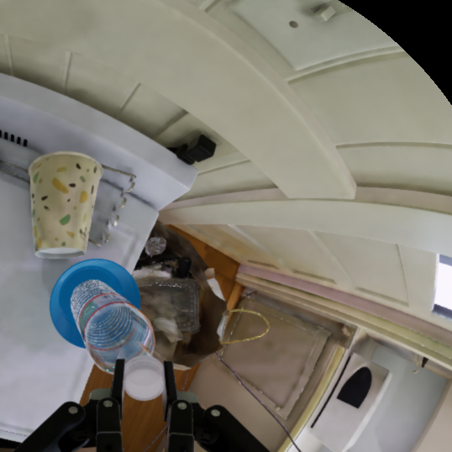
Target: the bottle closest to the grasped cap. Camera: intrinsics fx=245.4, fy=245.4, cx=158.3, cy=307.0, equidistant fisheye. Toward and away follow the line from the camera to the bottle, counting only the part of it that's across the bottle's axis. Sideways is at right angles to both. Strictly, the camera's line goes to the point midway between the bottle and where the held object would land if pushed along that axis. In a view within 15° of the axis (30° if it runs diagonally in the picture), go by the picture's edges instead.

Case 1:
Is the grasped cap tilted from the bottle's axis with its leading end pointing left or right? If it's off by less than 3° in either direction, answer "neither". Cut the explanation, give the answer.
right
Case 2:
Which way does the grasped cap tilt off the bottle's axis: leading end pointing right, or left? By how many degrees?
right, 18°
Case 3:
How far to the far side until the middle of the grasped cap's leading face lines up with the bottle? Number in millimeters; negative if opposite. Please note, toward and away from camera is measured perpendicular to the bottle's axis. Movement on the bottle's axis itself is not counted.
-0.6
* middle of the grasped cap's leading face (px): [143, 372]
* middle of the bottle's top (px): [139, 365]
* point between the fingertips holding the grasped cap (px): [143, 370]
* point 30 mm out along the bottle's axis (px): [155, 388]
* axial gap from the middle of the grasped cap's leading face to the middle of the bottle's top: 9.1 mm
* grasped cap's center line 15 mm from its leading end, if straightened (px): [152, 384]
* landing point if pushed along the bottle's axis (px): [139, 366]
